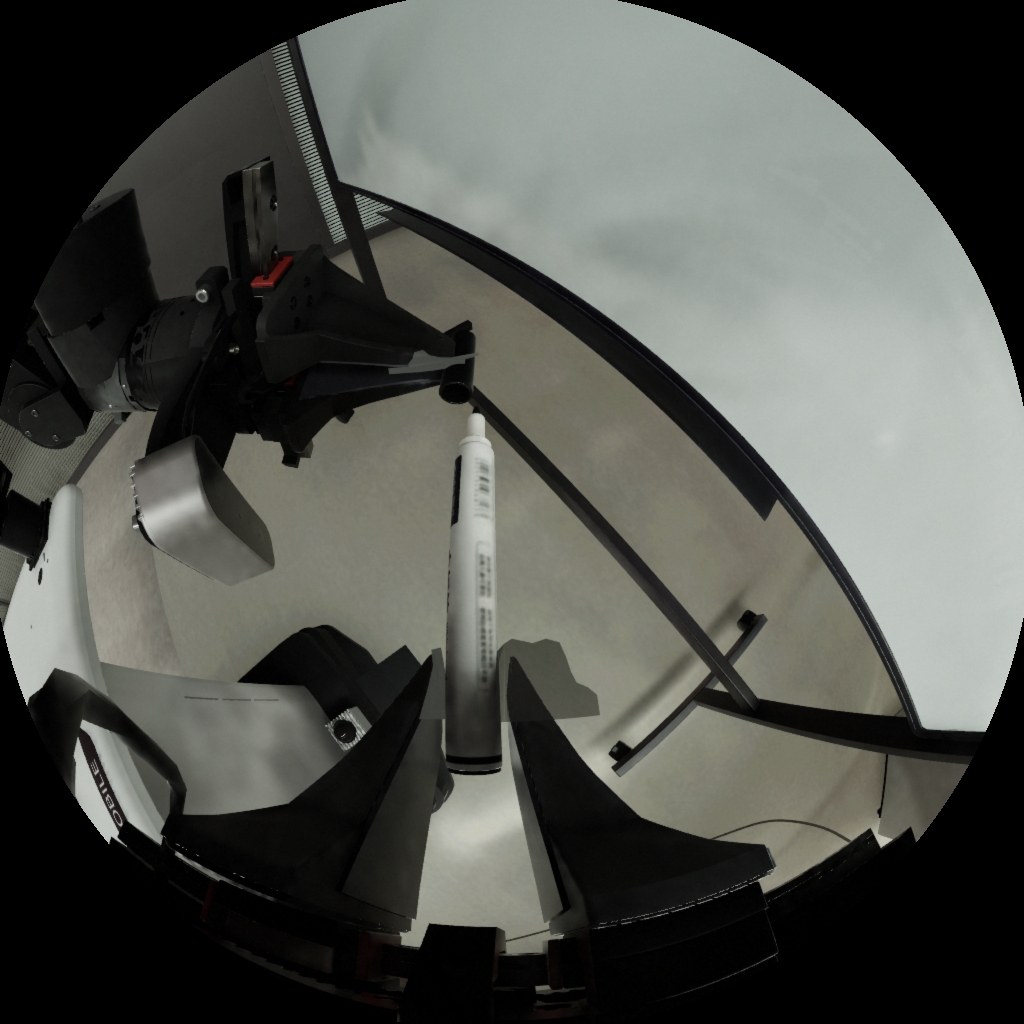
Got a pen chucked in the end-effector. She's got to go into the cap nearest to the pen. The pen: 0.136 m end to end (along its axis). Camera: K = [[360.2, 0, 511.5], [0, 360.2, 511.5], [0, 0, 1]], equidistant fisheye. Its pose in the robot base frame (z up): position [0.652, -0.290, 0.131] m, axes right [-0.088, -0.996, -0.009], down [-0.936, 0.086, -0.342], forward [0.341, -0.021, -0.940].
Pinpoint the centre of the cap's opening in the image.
(455, 393)

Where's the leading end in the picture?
(476, 406)

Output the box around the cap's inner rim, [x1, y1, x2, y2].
[441, 384, 469, 402]

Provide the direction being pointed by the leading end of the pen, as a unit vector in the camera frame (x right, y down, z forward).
[-0.04, -0.86, 0.51]

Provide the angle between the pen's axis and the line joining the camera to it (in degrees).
43

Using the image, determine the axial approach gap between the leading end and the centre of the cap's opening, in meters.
0.0001

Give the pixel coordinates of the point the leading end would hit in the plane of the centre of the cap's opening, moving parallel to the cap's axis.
(476, 406)

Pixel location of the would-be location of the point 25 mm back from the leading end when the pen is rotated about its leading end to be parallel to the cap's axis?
(472, 455)

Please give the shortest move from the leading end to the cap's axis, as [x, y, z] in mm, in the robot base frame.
[1.3, 7.9, 8.7]

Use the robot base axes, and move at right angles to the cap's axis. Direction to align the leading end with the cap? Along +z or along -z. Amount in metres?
0.0087 m +z

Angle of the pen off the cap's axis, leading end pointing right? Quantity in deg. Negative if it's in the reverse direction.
-1

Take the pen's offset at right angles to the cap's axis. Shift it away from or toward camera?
Toward

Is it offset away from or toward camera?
Away

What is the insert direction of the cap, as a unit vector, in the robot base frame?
[0.99, -0.10, -0.06]

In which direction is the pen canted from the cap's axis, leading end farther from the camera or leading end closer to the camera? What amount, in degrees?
8° farther

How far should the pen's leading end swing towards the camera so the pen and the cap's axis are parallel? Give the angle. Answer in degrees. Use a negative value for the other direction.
+8

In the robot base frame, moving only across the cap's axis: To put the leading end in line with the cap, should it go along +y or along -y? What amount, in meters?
0.0079 m +y

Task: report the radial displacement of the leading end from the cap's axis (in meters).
0.0119
